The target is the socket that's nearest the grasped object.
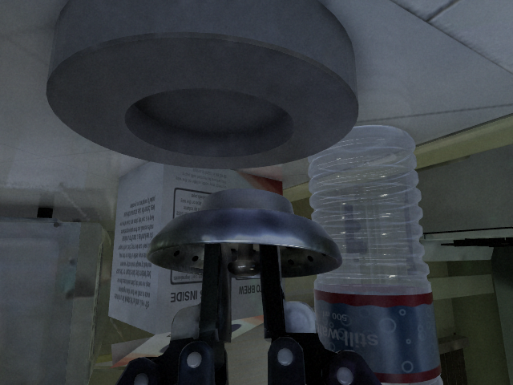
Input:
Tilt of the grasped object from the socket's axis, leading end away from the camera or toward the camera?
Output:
Away

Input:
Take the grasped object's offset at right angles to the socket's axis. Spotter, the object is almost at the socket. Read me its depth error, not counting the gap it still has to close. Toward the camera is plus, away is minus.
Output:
-6.4 mm

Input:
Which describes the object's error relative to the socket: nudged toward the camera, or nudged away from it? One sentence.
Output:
It's nudged away from the camera.

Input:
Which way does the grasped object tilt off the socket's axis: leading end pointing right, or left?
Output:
Right

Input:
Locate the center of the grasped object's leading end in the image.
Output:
(247, 205)

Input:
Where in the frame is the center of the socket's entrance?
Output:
(212, 131)

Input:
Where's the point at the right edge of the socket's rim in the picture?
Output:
(293, 133)

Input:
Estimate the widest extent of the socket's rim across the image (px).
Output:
171

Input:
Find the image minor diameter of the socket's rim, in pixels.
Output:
68

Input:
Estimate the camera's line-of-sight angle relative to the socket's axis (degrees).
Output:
67

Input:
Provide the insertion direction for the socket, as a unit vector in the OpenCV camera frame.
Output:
[-0.01, -0.98, 0.20]

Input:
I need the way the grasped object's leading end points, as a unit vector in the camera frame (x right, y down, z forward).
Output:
[0.02, -0.92, 0.39]

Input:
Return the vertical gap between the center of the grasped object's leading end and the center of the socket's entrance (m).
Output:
0.0323

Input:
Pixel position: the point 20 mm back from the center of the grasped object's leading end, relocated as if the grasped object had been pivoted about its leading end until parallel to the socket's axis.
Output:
(247, 251)

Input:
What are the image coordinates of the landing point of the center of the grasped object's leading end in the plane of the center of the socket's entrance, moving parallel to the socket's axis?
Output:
(247, 137)
